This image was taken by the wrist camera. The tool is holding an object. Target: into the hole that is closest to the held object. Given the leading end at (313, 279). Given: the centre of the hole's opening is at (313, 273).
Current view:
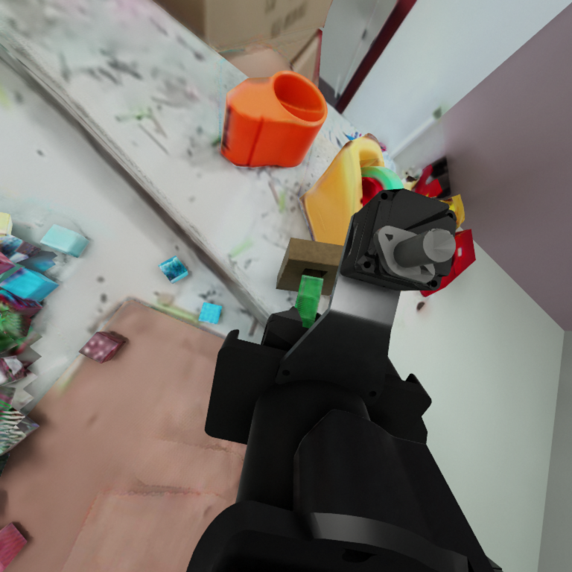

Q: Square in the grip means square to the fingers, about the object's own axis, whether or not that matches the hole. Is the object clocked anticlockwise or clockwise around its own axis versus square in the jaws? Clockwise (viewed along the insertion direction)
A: Anticlockwise

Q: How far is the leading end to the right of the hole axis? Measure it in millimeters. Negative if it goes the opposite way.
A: -0.3

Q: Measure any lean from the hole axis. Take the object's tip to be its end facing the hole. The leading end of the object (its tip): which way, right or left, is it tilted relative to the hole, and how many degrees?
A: Right, 8°

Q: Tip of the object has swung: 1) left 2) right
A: 2

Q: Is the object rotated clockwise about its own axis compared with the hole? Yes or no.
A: No

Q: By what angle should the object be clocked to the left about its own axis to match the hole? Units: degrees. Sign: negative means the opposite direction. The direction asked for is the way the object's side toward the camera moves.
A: -16

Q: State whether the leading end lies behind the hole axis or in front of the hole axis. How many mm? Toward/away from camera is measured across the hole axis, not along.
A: Hard to tell from this view: somewhere between 1.0 mm behind and 14.0 mm behind. A closer look or another angle would help.
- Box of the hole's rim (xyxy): [300, 268, 328, 277]
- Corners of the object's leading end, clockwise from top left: (302, 274), (323, 278), (323, 284), (303, 280)
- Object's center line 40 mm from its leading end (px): (304, 319)
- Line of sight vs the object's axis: 73°
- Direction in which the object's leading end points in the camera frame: [0.24, -0.94, 0.23]
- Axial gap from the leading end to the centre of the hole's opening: 3.8 mm
